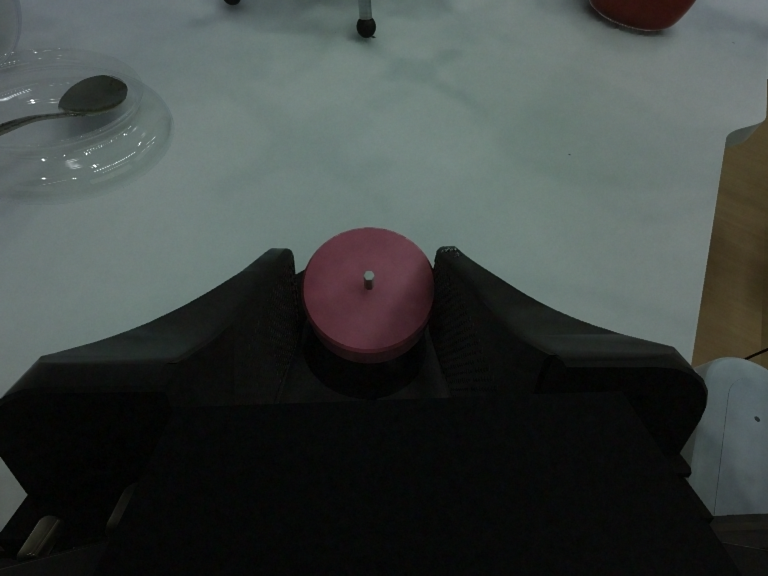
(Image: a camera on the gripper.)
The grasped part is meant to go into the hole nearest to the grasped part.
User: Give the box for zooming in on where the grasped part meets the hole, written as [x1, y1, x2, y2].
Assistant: [240, 190, 470, 420]
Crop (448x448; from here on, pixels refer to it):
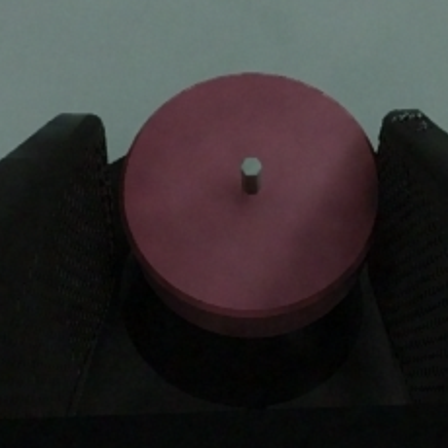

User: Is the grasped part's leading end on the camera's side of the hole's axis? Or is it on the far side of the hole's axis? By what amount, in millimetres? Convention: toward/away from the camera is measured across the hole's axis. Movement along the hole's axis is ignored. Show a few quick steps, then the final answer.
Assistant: Lower end at [252, 220], hole at [243, 291]
Gap along the axis ≈ 8.9 mm
Pushed straight in, it lands at [246, 252]
Its miss has a component of 39.0 px away from the camera
Scale that way ≈ 5.46 px/mm
Offset = 39.0 / 5.46 = 7.1 mm
Answer: Far side, 7.1 mm

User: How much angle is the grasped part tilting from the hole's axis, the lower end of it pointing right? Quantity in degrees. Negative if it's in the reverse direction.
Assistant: 4

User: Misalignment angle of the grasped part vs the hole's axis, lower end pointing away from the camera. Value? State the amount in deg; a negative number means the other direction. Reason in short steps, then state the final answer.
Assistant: Lower end at [252, 220]
20 mm back along its center line: [251, 166]
If it were straight, that would be at [269, 133]
The difference has a component of 31.9 px towards the camera
At about 5.87 px/mm, that's 31.9 / 5.87 = 5.4 mm
Its top leans asin(5.4 / 20) = 16° that way, so its lower end points away from the camera
Answer: 16

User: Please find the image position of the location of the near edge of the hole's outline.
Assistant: [221, 404]

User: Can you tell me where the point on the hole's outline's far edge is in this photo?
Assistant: [262, 196]

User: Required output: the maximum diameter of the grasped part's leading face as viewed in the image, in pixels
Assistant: 240 px

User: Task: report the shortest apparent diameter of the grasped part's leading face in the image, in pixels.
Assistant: 224 px

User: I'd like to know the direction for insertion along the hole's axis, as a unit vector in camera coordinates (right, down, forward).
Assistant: [-0.14, 0.60, 0.79]

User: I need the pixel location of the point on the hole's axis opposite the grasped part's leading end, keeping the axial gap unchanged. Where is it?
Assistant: [250, 260]
